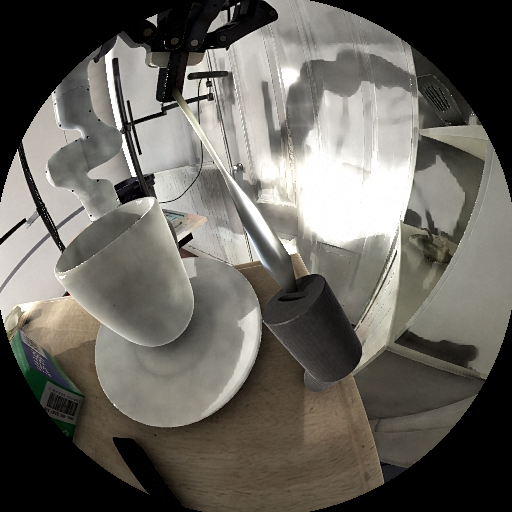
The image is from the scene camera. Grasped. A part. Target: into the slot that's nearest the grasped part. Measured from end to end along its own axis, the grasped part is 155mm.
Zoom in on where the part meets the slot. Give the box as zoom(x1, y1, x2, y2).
zoom(190, 180, 350, 340)
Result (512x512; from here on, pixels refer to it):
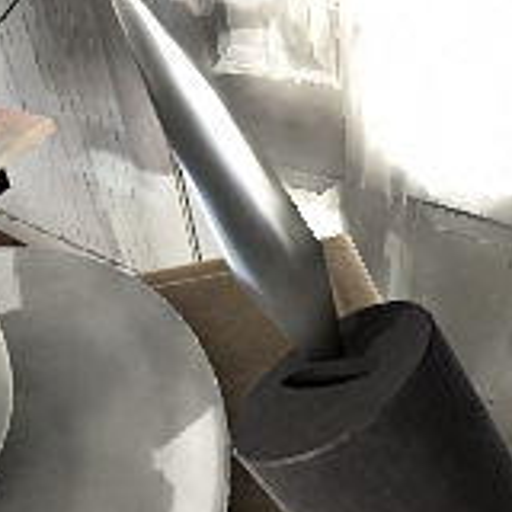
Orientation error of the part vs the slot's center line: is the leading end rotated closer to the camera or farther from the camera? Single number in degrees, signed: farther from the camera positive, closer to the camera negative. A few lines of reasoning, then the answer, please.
If it were straight, the part would be seen about 66° from end-on
It's seen about 71° from end-on
Its back end leans 71 - 66 = 5° farther from the camera, so its leading end points closer to the camera
=> -5
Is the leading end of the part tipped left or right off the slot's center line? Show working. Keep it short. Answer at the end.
Leading end at (327, 359)
50 mm back along its center line: (152, 46)
If it were straight, that would be at (112, 63)
The difference has a component of 43.3 px right
At about 7.42 px/mm, that's 43.3 / 7.42 = 5.8 mm
Its back end leans asin(5.8 / 50) = 7° that way, so its leading end points left
=> left
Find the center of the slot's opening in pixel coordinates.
(326, 375)
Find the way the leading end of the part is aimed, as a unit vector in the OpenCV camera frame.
[0.49, 0.87, 0.06]
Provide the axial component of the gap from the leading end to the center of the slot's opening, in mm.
1.4 mm
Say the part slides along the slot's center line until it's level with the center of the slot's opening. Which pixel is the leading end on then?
(332, 367)
